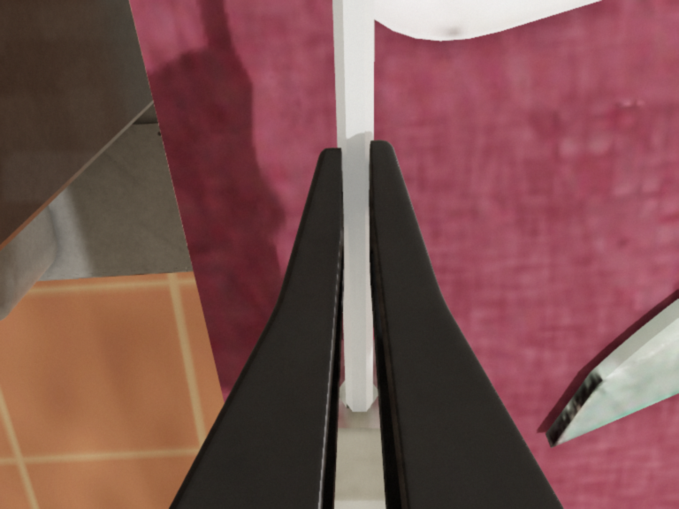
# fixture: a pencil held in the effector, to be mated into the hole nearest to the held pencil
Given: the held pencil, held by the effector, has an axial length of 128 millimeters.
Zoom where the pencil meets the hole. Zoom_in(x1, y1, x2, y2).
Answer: zoom_in(290, 330, 440, 480)
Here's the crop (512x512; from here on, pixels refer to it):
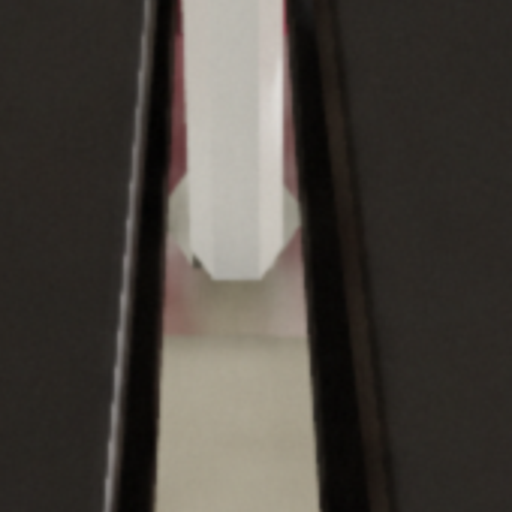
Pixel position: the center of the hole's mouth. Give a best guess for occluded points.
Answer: [231, 214]
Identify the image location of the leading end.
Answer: [236, 247]
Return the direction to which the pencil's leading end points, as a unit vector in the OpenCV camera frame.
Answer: [0.03, 0.77, 0.64]
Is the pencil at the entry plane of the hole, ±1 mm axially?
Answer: Yes
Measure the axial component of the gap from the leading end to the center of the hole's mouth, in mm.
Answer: 1
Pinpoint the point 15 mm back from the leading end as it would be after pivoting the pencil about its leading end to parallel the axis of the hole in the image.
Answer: [240, 94]
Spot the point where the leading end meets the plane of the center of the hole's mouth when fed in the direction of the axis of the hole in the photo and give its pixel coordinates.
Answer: [236, 253]
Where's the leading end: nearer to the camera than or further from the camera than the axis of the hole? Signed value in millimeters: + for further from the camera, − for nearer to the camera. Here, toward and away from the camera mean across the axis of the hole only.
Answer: -3
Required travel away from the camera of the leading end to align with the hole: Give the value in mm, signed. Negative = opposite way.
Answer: 3
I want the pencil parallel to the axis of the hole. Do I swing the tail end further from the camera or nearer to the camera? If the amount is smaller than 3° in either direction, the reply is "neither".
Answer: neither
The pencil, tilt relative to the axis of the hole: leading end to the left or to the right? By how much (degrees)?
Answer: 1° right
